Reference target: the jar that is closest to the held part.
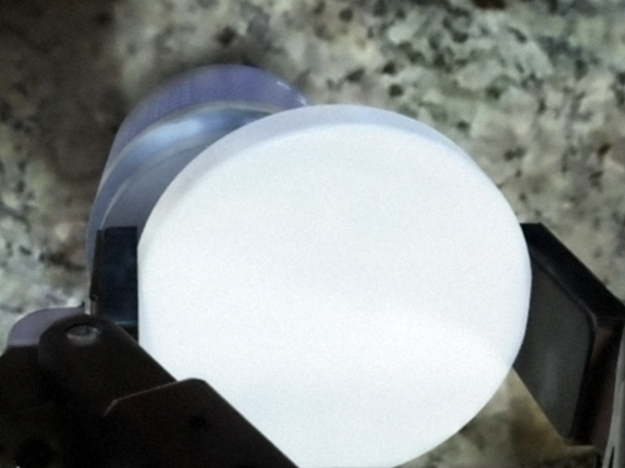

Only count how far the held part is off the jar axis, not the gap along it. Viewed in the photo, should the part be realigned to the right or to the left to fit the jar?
Left
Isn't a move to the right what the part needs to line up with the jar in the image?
No
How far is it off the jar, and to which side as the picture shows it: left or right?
15.3 mm to the right
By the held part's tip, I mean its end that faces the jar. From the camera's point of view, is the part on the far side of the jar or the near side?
The near side
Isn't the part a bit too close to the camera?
Yes
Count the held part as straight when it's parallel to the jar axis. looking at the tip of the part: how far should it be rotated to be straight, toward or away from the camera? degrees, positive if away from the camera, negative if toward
+3°
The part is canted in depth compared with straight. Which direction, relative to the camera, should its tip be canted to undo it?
Away from the camera
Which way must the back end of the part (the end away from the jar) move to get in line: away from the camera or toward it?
Toward it
